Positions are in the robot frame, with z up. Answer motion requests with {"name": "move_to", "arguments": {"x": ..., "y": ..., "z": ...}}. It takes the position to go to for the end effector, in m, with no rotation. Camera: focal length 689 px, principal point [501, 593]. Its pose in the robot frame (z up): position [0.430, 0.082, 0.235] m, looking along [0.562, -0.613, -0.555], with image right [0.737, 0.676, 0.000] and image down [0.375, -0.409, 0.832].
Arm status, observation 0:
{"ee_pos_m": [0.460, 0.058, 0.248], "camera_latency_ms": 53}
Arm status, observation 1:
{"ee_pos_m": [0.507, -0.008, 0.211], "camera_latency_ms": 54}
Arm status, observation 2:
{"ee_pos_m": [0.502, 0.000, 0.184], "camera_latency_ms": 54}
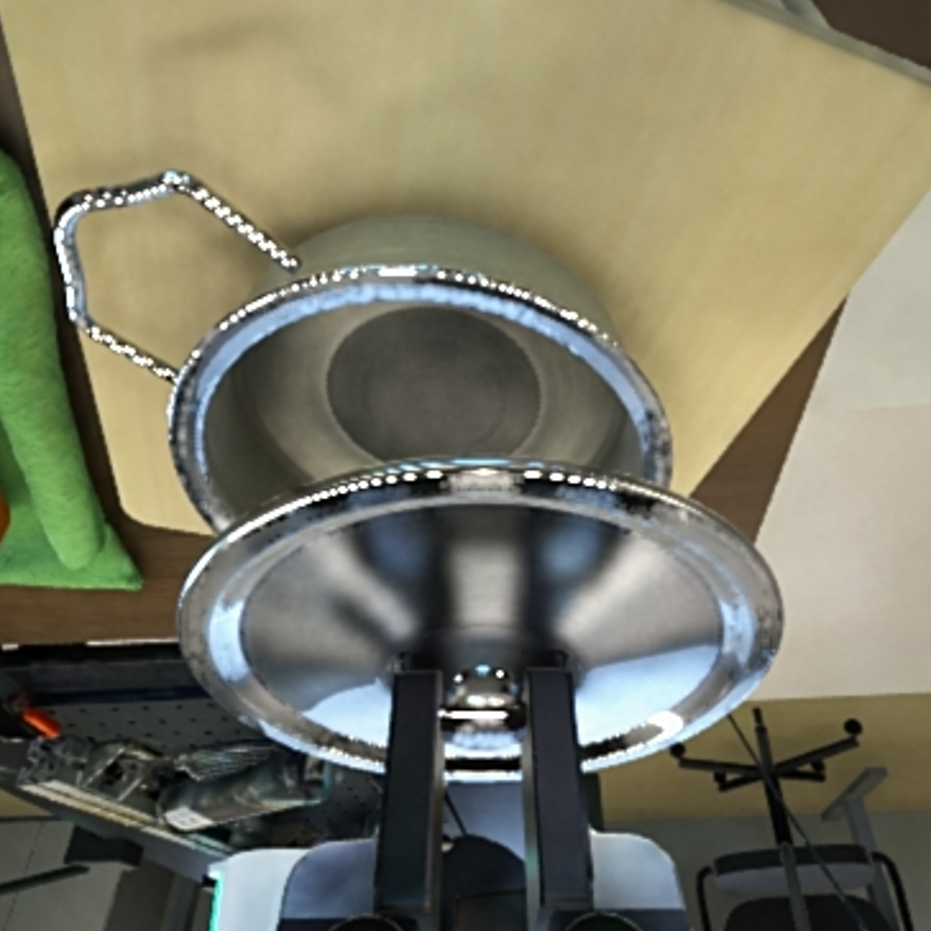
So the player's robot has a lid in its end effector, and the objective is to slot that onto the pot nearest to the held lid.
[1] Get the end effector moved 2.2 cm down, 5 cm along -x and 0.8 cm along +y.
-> {"name": "move_to", "arguments": {"x": 0.452, "y": 0.008, "z": 0.162}}
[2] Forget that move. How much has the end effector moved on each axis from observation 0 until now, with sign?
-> [0.042, -0.058, -0.064]
